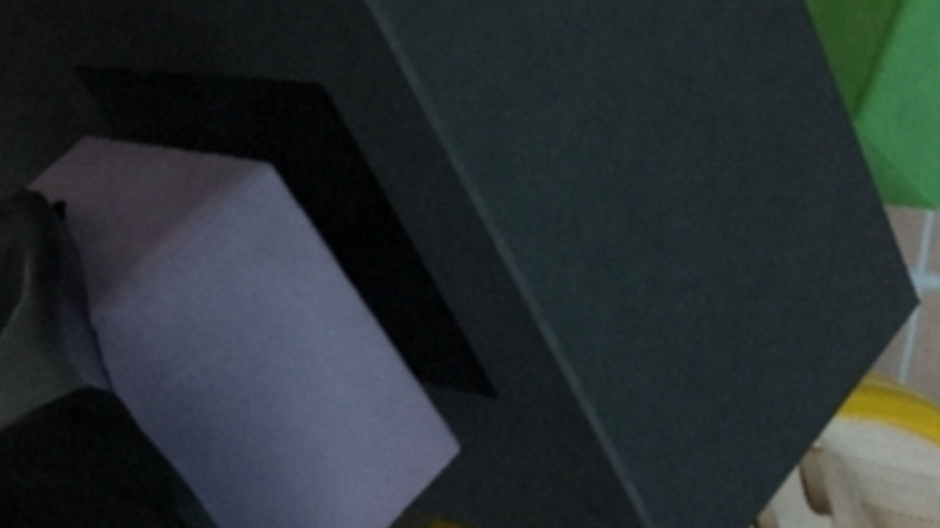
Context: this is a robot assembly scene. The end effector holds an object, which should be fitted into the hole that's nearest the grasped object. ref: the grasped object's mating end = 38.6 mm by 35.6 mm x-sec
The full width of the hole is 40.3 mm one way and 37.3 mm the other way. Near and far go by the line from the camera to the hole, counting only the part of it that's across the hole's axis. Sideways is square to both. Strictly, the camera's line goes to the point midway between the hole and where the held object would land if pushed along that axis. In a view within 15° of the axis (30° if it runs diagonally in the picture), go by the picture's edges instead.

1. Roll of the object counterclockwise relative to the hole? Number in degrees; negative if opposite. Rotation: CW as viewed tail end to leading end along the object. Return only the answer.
5
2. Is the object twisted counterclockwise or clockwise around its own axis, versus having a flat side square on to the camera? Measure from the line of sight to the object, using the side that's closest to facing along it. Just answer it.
Clockwise
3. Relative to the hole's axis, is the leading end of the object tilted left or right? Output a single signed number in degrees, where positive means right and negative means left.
1
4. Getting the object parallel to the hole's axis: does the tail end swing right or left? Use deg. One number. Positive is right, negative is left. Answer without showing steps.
1
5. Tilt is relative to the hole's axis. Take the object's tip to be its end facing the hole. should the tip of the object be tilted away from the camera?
yes
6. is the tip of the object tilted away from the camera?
no
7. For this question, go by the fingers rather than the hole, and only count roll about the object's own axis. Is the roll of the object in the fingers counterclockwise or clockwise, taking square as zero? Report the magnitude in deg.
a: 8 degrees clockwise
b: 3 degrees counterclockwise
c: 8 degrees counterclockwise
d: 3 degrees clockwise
c
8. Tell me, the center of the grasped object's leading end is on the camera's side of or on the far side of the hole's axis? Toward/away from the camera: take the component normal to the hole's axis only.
Far side
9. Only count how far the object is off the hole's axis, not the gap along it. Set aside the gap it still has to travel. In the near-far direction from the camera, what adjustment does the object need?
Move it nearer the camera.
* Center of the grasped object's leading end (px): (269, 281)
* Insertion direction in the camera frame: [0.62, -0.67, 0.41]
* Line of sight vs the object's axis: 71 degrees
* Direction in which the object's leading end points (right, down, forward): [0.66, -0.67, 0.35]
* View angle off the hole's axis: 65 degrees
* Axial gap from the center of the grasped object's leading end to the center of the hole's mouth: 2.3 mm
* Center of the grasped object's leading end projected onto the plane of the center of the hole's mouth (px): (284, 266)
